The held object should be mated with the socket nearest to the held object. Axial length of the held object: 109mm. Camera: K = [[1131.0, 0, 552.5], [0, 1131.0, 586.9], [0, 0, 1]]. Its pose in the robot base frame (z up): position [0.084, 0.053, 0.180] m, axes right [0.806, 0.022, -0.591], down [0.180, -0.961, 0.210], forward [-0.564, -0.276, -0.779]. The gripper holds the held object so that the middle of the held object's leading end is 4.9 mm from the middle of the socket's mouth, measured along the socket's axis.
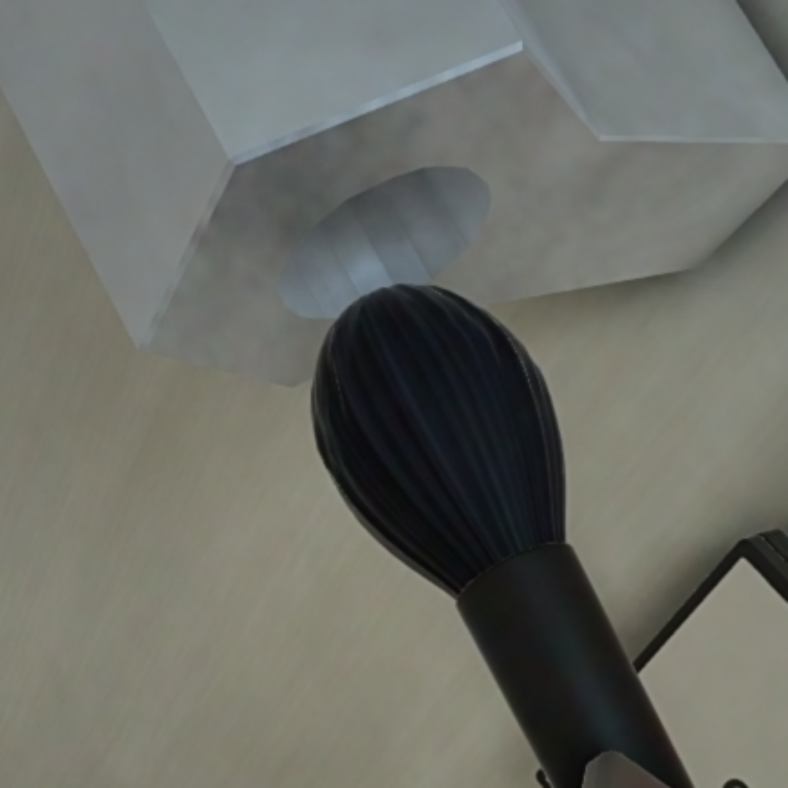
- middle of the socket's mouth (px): [388, 247]
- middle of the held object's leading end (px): [374, 308]
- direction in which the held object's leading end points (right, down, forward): [-0.45, -0.85, 0.28]
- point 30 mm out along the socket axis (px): [509, 461]
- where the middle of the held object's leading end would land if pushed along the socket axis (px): [355, 275]
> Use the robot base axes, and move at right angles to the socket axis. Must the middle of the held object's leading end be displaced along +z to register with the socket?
no
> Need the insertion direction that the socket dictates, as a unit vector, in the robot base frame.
[-0.62, 0.78, 0.00]
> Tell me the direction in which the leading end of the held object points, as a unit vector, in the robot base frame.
[-0.67, 0.73, -0.13]
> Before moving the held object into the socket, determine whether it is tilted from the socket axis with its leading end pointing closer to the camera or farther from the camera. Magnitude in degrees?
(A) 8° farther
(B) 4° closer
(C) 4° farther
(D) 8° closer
A
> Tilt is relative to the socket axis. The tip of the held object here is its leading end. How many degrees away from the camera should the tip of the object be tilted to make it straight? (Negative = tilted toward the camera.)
-8°
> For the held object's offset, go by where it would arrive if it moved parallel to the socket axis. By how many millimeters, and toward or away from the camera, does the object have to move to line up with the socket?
2.2 mm toward the camera.
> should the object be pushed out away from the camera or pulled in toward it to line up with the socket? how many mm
pulled in toward the camera, 2.2 mm
